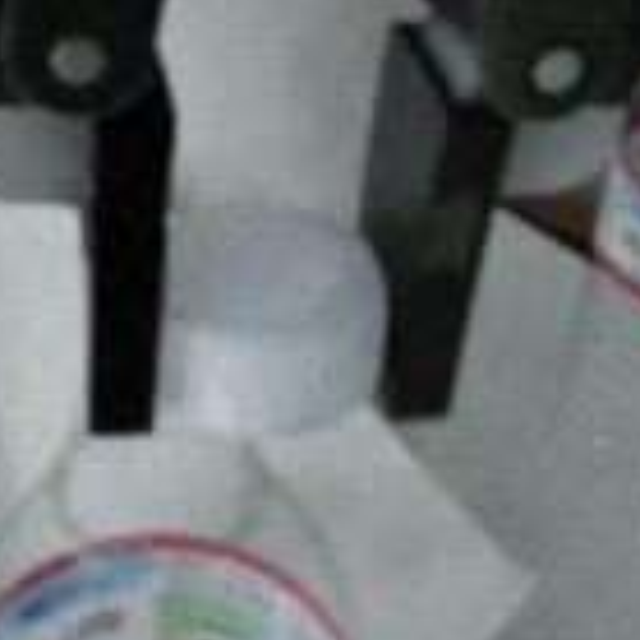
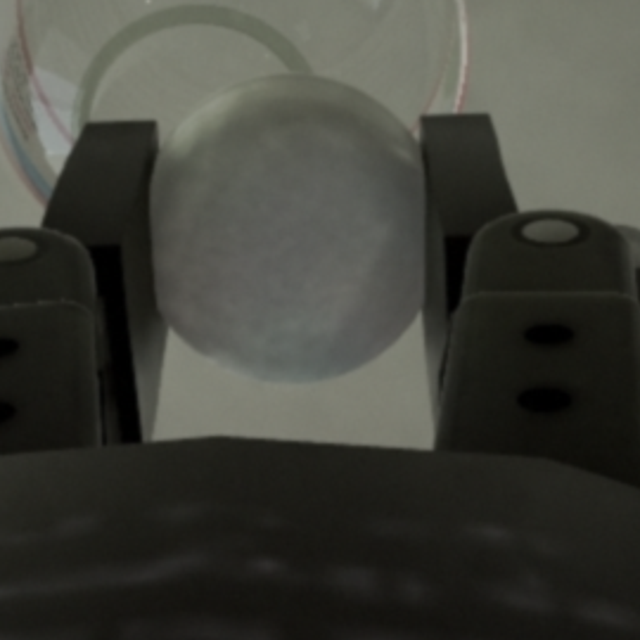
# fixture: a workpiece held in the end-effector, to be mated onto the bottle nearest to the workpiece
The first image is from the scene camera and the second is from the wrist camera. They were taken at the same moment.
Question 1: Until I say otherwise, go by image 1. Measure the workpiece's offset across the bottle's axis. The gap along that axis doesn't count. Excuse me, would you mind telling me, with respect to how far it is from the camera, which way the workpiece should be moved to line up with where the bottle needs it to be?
Farther from the camera
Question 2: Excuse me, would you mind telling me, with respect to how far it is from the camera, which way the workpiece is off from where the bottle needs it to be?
Too near the camera
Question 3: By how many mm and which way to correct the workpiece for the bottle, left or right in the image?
10.6 mm left
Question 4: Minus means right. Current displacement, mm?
-10.6 mm
